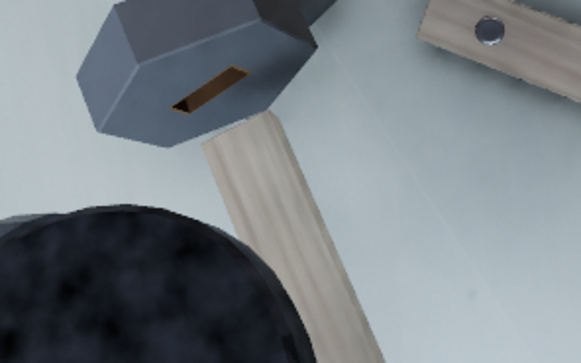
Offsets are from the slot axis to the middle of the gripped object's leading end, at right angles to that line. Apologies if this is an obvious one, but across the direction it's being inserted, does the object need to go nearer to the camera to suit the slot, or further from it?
further

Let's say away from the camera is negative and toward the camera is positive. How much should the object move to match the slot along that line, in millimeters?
-7.1 mm

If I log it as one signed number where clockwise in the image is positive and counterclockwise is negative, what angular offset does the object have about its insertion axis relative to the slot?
11.3°

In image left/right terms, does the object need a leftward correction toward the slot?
Yes

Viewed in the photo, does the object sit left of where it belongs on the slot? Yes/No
No

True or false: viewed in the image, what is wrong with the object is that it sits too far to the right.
True
